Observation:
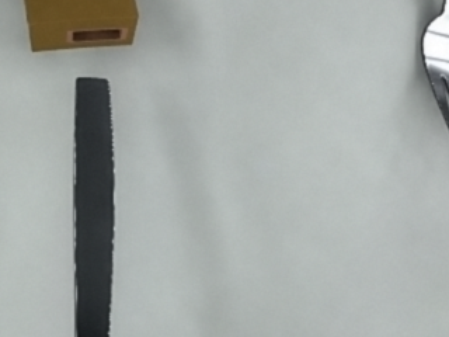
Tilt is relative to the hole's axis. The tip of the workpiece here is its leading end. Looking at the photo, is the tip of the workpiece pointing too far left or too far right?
It's pointing too far right.
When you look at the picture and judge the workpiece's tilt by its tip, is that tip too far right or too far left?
The tip is too far right.
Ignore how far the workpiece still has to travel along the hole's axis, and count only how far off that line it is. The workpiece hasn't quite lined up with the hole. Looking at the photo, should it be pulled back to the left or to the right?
It should be pulled back to the right.
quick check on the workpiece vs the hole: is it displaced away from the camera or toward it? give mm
away from the camera, 3.0 mm
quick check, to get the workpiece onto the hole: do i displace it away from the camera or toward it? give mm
toward the camera, 3.0 mm
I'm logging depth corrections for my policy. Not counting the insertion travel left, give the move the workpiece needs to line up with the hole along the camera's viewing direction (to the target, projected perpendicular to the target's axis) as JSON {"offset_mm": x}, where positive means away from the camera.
{"offset_mm": -3.0}
